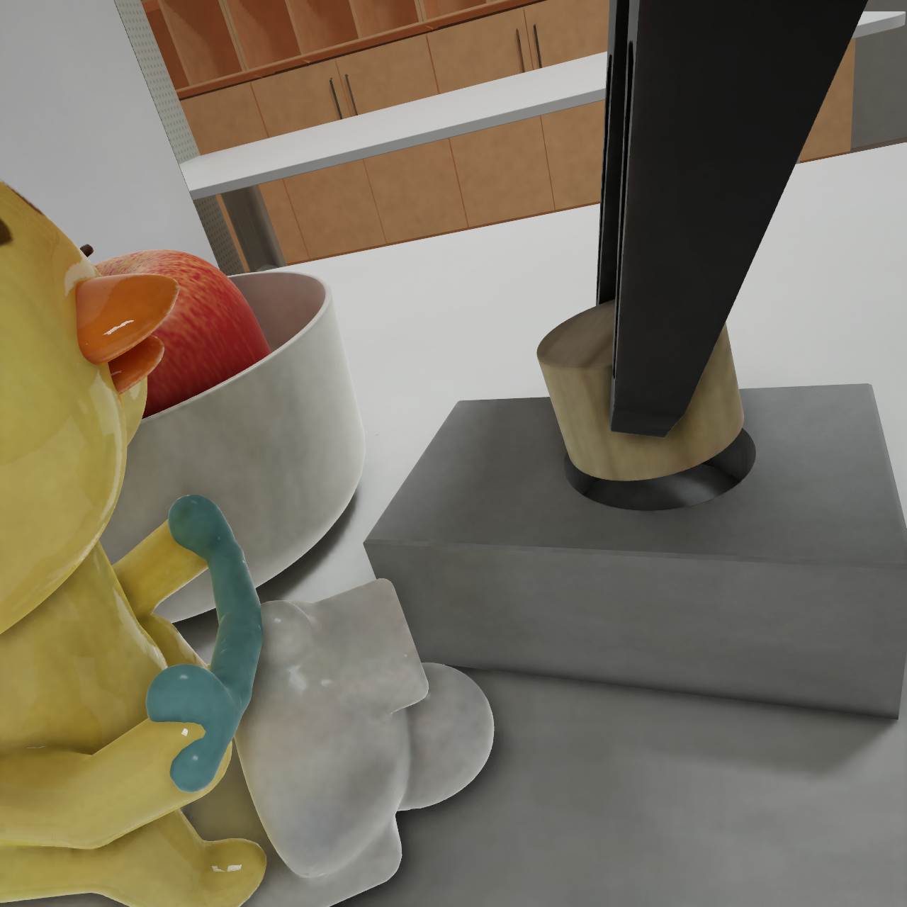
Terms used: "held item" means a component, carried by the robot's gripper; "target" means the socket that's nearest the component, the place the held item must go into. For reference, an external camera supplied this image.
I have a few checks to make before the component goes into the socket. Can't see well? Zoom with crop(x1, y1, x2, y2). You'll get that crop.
crop(410, 310, 730, 630)
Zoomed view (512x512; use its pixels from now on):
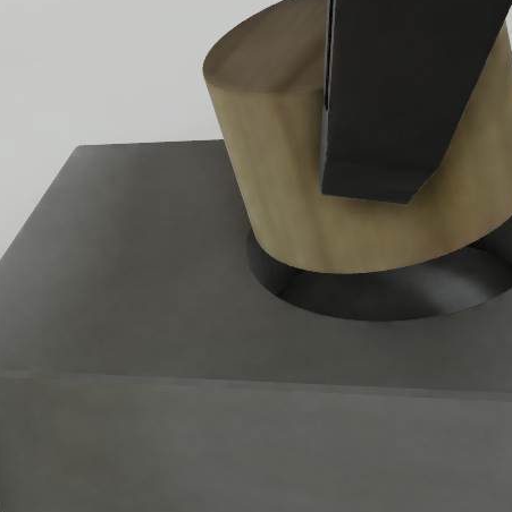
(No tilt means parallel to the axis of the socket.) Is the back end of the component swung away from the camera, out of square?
Yes
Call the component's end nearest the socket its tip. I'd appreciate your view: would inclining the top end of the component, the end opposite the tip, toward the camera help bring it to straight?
Yes
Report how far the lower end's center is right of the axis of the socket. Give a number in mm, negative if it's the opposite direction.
-0.1
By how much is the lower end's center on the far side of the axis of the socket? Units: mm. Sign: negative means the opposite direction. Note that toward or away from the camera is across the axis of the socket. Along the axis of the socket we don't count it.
-0.5
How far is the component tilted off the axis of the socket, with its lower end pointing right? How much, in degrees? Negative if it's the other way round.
7
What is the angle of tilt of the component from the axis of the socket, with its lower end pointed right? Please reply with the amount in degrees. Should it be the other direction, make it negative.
7
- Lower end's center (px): (388, 197)
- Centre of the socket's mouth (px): (393, 231)
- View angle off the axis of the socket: 57 degrees
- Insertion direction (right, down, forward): [0.23, 0.84, 0.50]
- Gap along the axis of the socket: 4.9 mm
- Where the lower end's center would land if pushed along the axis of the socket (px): (392, 233)
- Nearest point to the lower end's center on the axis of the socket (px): (389, 195)
